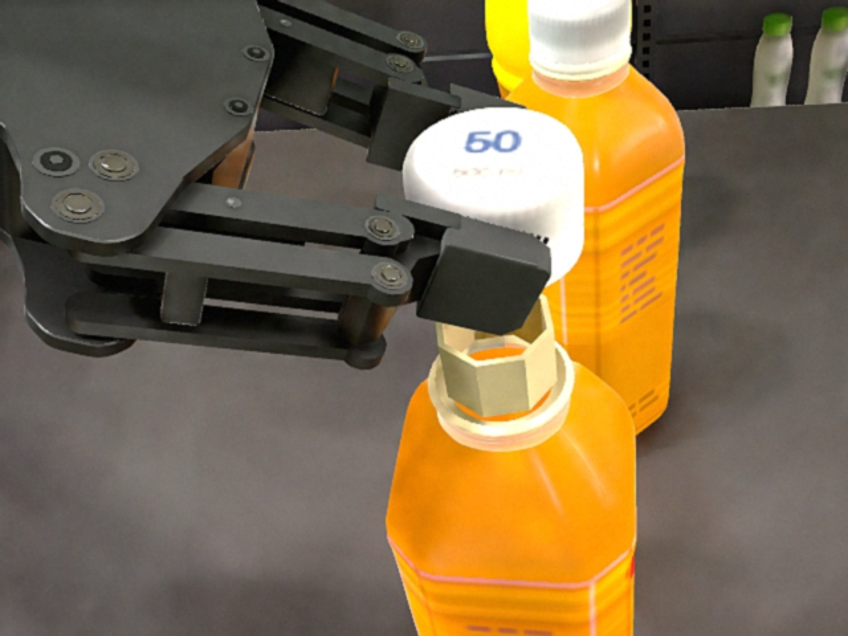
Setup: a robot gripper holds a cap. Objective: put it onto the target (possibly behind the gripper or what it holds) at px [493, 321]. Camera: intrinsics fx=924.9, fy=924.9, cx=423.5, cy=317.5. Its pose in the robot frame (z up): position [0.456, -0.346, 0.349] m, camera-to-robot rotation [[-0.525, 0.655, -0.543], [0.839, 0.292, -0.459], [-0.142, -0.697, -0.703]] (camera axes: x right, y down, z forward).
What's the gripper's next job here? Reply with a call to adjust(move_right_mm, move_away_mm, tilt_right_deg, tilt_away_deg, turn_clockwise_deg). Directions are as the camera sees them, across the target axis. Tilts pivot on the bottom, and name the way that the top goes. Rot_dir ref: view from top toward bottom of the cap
adjust(-2.9, 4.7, -1, -1, 0)
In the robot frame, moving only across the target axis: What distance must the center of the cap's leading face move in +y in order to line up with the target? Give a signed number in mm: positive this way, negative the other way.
-5.0
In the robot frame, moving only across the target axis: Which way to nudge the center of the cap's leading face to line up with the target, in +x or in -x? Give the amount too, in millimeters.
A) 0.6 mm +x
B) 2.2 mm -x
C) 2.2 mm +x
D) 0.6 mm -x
B
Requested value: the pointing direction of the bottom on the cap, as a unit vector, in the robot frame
[0.02, -0.01, -1.00]
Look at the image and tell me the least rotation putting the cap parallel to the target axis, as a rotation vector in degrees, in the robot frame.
[1, 1, 0]
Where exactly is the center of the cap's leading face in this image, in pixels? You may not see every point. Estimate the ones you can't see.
(498, 241)
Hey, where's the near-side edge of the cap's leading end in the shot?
(505, 299)
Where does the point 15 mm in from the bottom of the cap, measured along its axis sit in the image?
(492, 178)
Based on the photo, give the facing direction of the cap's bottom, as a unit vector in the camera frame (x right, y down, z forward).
[0.12, 0.71, 0.70]
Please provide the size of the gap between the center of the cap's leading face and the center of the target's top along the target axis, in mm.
26.2
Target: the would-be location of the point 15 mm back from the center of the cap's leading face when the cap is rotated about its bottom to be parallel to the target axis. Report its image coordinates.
(490, 178)
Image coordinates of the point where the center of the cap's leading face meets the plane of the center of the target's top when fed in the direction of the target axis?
(508, 335)
